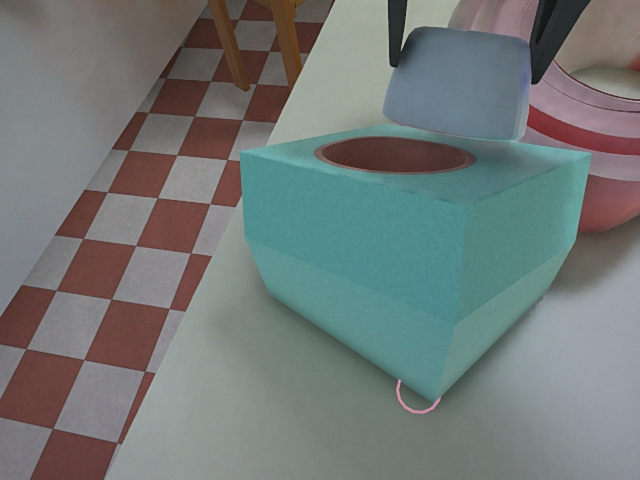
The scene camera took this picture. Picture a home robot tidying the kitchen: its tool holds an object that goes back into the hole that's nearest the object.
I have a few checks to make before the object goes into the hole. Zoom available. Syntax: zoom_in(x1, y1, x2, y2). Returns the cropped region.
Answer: zoom_in(250, 0, 640, 390)
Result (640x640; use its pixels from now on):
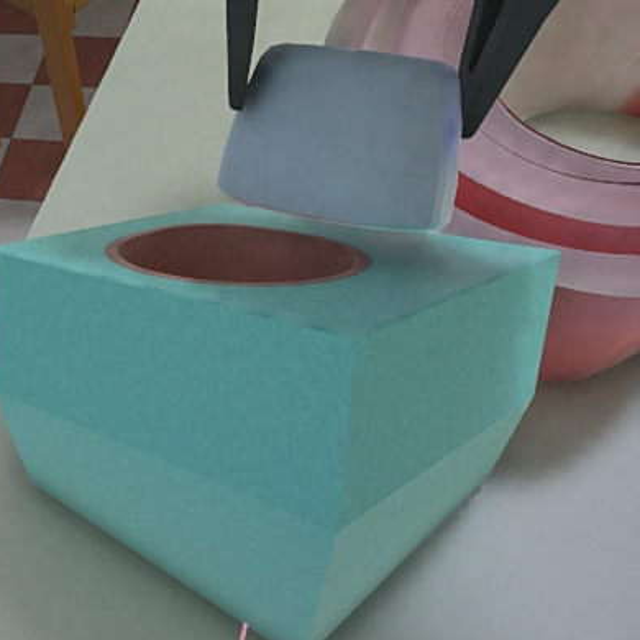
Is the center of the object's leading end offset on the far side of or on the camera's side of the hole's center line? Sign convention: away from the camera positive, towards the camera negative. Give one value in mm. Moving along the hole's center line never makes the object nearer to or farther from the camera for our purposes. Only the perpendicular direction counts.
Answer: 13
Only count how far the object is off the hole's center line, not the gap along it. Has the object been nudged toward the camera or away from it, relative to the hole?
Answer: Away from it
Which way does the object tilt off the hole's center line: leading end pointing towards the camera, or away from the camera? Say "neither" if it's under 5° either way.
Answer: neither
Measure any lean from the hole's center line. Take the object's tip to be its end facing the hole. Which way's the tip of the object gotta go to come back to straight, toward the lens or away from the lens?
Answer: Away
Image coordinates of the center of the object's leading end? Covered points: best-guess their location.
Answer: (327, 205)
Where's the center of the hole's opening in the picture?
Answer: (235, 249)
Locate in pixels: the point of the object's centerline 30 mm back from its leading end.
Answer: (351, 90)
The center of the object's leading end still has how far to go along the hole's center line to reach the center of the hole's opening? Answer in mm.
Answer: 10 mm
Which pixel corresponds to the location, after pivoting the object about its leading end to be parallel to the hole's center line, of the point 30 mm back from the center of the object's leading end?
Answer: (337, 89)
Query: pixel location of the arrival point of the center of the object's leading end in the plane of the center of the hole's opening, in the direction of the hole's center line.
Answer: (324, 243)
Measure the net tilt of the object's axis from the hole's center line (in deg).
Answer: 7°
